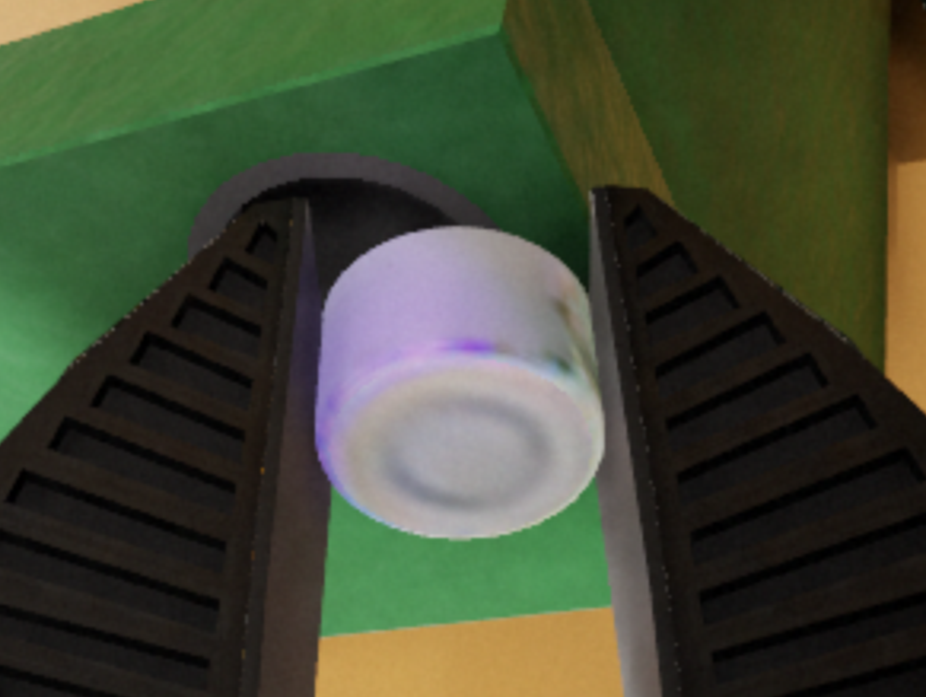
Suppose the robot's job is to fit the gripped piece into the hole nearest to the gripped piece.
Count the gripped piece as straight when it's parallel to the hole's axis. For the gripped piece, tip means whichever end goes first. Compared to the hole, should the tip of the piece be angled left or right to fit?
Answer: Right.
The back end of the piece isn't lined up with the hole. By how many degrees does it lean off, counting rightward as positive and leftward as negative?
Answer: +9°
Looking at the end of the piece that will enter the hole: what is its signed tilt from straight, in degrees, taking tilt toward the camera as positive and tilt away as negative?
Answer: -3°
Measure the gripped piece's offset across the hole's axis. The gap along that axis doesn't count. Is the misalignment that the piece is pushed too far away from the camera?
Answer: No
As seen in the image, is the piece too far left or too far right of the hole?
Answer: Too far right
